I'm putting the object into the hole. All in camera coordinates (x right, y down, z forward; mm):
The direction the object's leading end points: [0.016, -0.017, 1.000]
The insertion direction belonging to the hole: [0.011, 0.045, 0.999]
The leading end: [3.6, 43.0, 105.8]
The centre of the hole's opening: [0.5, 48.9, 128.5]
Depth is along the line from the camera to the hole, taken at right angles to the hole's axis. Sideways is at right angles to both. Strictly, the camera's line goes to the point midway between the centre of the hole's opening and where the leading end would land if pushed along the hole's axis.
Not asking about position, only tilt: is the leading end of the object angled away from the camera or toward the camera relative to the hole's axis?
toward
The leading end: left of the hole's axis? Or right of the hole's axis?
right
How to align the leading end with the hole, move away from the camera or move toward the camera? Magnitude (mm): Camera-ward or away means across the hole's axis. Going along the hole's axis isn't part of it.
away, 4.8 mm
